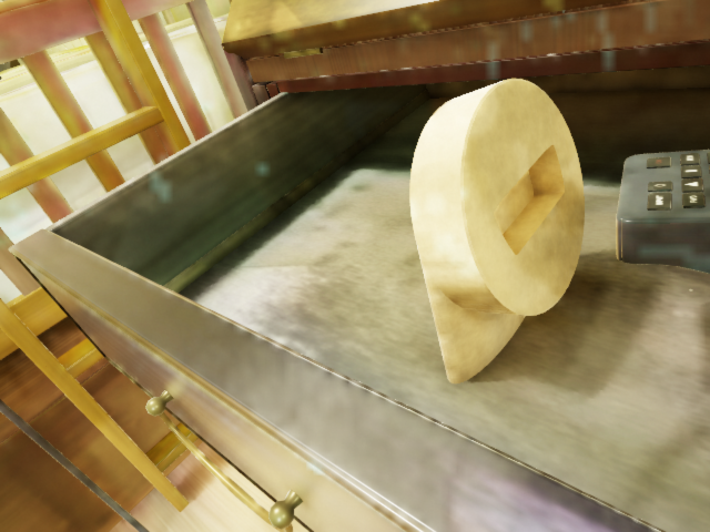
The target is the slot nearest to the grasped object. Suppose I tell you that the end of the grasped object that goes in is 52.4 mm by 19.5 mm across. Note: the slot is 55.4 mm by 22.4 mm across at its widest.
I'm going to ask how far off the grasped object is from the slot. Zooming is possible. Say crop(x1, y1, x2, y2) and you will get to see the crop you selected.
crop(390, 90, 710, 410)
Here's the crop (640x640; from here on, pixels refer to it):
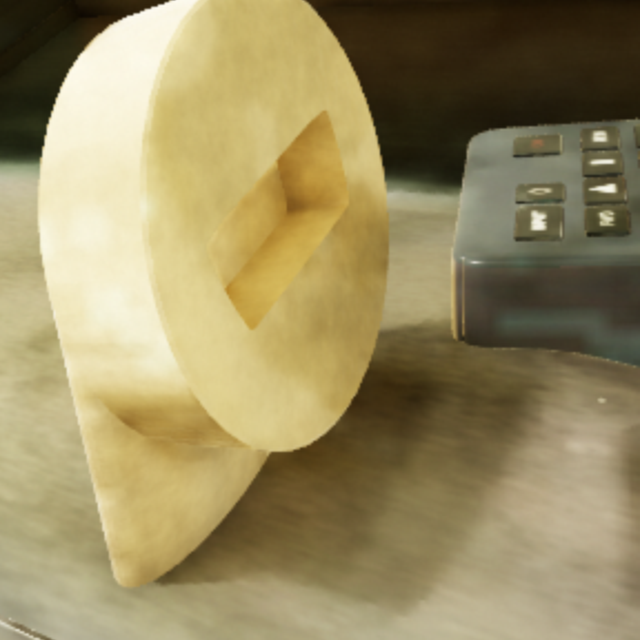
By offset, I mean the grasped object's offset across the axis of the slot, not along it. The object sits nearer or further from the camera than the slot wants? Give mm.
Further, 6 mm.
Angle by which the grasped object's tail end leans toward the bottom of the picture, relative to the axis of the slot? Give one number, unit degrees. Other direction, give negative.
5
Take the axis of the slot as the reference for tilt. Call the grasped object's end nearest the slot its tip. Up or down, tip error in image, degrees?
Up 5°
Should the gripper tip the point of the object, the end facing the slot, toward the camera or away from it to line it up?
Away from it
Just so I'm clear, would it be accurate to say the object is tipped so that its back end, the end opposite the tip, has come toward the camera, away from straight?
No
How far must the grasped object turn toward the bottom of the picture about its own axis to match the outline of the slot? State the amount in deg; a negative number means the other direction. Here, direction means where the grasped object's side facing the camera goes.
2
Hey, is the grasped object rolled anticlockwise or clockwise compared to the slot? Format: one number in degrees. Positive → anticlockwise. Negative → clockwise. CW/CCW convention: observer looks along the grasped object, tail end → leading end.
-2
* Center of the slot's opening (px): (287, 217)
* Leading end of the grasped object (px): (458, 235)
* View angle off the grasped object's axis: 86 degrees
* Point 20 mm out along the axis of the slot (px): (391, 203)
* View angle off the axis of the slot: 62 degrees
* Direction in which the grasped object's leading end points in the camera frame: [-0.83, -0.04, 0.56]
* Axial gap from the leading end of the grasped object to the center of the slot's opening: 29 mm
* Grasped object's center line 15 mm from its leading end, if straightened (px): (557, 225)
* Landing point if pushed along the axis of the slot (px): (305, 250)
